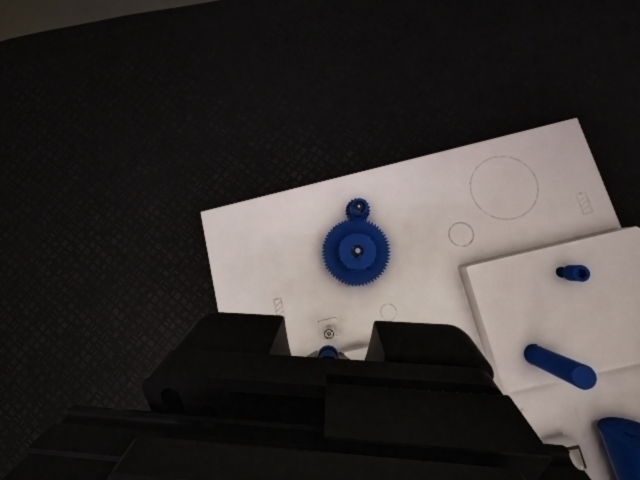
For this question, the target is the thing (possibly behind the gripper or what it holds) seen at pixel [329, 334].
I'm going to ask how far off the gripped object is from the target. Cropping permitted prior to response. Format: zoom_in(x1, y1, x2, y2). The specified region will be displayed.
zoom_in(280, 290, 380, 390)
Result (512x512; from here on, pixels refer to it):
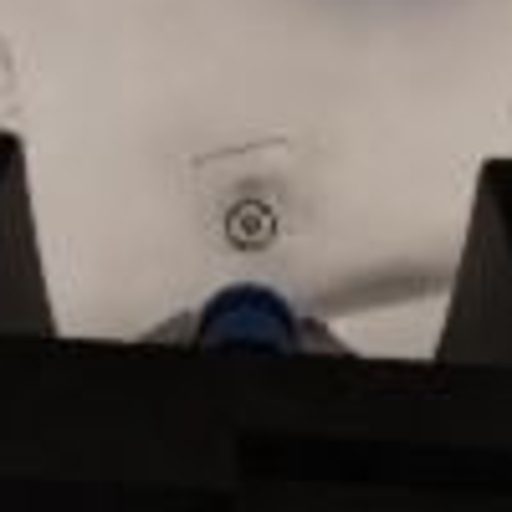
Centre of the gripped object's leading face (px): (247, 336)
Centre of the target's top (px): (251, 227)
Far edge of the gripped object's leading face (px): (245, 391)
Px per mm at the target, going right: 6.0
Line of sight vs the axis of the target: 17.6°
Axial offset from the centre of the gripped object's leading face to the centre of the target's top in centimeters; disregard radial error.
Hard to tell at this size: roughly 2.60 to 4.80 cm. A closer look would settle it.
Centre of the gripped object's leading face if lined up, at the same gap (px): (248, 305)
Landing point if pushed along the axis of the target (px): (249, 252)
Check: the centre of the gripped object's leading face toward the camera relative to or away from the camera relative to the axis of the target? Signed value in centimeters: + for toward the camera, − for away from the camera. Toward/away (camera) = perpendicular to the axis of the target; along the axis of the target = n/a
-0.40
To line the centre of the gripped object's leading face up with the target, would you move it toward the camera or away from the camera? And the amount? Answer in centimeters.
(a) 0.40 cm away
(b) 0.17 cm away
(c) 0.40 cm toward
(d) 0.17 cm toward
c
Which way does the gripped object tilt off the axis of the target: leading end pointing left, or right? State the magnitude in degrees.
Can't tell exactly from this view: probably between 11.0° left and 31.0° right. A closer look or another angle would help.
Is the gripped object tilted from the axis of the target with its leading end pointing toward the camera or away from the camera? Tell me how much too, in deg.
Can't tell exactly from this view: probably between 38.0° toward and 4.0° away. I'd look again from closer, or from another side.
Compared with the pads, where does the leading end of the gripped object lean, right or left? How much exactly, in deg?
Hard to tell from this view: somewhere between 20.0° left and 24.0° right. I'd look again from closer, or from another side.
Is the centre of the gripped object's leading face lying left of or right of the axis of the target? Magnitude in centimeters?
Left, 0.01 cm
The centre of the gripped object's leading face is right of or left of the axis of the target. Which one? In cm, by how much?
Left, 0.01 cm
